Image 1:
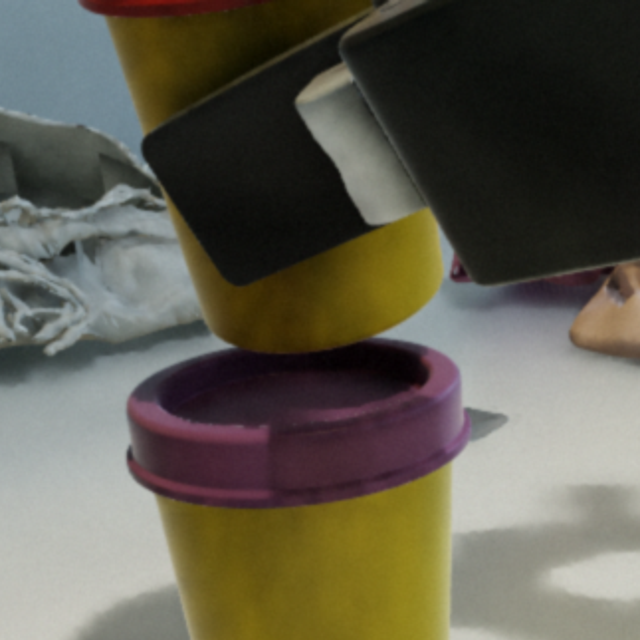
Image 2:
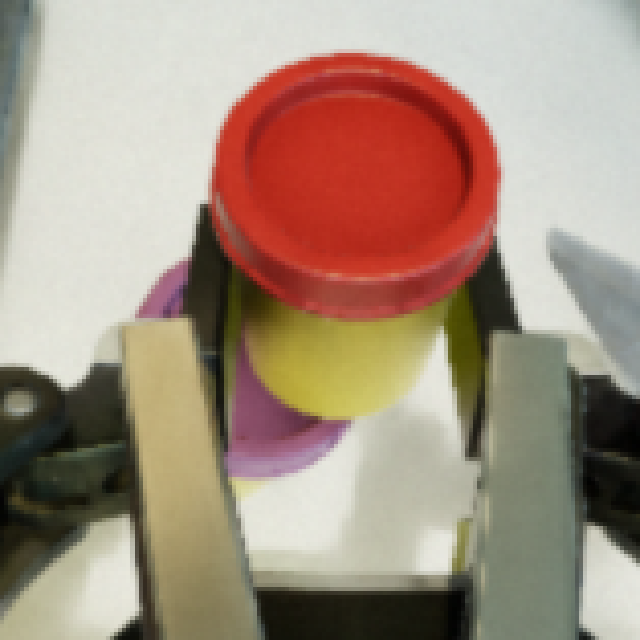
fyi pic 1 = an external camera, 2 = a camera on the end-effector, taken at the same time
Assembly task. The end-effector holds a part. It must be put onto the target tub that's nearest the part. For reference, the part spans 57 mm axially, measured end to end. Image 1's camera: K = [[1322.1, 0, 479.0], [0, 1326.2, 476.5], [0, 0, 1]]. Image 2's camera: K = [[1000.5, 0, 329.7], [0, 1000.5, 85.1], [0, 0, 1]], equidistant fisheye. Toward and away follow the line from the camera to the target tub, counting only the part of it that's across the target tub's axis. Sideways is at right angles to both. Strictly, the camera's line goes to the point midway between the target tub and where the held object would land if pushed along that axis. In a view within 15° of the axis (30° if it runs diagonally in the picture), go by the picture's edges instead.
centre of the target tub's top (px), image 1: (294, 379)
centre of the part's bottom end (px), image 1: (325, 296)
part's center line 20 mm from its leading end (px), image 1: (295, 168)
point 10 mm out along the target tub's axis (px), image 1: (287, 310)
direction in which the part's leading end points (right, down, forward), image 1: [0.14, 0.82, 0.56]
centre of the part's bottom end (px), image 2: (338, 334)
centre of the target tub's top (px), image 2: (255, 346)
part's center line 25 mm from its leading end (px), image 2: (346, 268)
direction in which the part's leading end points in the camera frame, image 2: [-0.04, 0.66, 0.75]
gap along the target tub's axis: 8 mm
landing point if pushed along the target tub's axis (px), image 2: (326, 351)
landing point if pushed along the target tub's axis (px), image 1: (330, 350)
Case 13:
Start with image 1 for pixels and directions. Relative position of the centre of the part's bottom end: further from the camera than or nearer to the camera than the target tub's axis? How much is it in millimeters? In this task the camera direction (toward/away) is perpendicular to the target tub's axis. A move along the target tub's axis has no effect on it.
13 mm further
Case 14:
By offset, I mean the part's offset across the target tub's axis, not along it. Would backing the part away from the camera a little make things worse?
Yes
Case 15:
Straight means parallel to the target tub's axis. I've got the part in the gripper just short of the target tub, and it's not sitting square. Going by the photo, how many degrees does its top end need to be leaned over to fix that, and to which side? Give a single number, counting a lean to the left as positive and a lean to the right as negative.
-7°
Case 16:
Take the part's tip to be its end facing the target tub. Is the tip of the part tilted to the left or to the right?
The tip is tilted to the right.
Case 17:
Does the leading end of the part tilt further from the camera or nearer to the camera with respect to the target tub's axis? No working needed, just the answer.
further
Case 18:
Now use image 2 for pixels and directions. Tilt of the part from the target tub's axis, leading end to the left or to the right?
right
